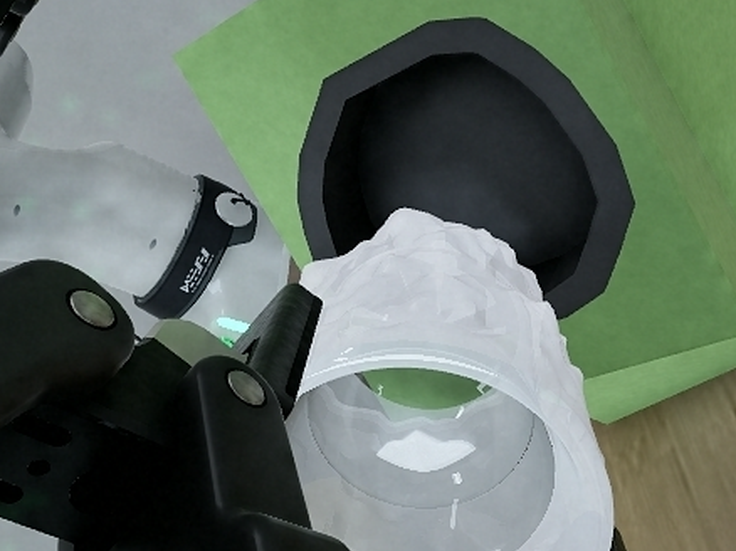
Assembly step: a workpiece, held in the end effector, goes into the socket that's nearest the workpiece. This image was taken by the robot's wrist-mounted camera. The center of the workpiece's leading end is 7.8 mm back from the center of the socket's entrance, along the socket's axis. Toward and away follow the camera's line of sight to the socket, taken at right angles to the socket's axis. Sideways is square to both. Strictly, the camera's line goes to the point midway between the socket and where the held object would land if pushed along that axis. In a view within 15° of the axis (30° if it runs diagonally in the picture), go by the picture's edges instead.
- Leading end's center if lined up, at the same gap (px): (430, 211)
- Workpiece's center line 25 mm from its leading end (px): (407, 397)
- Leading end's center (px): (415, 327)

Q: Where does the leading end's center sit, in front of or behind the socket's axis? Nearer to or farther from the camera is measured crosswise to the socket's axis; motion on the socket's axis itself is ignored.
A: Behind
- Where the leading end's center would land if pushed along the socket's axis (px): (428, 308)
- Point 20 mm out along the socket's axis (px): (407, 238)
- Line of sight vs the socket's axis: 31°
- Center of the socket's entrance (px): (443, 196)

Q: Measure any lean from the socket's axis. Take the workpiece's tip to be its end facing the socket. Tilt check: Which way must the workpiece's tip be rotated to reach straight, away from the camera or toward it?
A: The tip must be rotated 12° toward the camera.
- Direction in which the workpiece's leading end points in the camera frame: [0.06, -0.29, 0.95]
